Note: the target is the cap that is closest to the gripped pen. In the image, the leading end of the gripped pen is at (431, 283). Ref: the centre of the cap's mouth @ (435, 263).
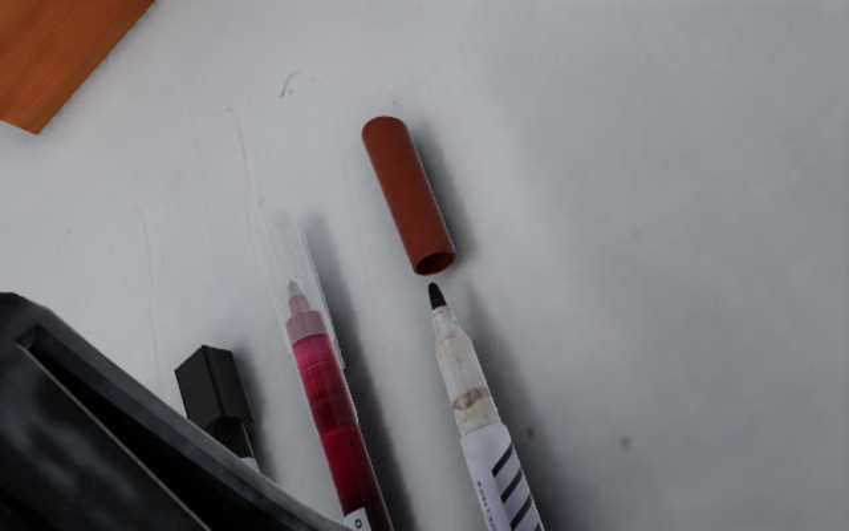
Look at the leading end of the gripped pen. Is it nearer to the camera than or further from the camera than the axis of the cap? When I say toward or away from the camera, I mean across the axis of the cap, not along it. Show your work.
Leading end at (431, 283), cap at (435, 263)
Gap along the axis ≈ 5.3 mm
Pushed straight in, it lands at (424, 264)
Its miss has a component of 3.4 px nearer to the camera
Scale that way ≈ 1.96 px/mm
Offset = 3.4 / 1.96 = 1.7 mm
So: Nearer

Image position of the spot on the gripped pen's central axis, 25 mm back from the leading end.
(465, 382)

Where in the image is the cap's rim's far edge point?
(438, 271)

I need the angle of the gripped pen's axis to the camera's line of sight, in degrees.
64°

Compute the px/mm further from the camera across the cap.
1.9

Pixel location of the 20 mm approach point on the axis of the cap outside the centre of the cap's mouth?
(464, 338)

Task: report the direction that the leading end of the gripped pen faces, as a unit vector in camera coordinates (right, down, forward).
[-0.29, -0.84, 0.46]

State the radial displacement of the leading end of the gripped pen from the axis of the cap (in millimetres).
3.0 mm
